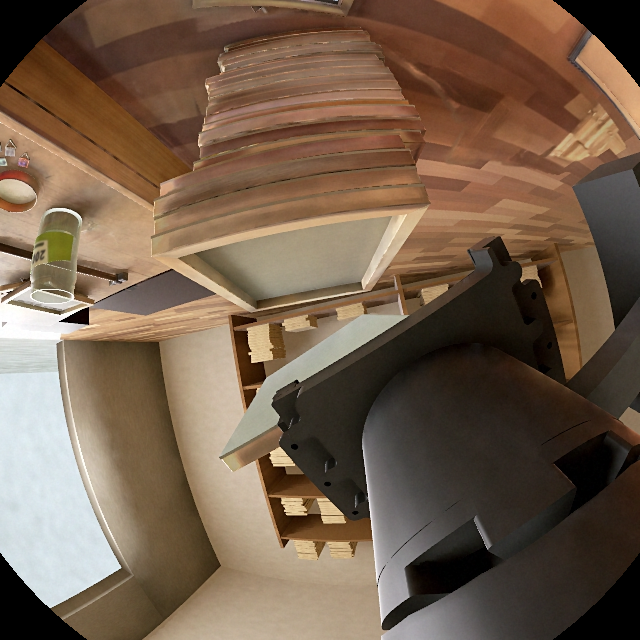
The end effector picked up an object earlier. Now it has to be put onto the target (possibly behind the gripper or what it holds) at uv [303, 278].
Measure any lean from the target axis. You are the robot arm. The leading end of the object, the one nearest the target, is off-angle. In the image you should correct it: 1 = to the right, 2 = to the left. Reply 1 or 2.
1
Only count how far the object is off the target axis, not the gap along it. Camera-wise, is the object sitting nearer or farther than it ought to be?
farther
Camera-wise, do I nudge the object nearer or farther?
nearer
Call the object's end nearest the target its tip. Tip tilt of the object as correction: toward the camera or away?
As correction, the tip should be tilted 9.1° away from the camera.
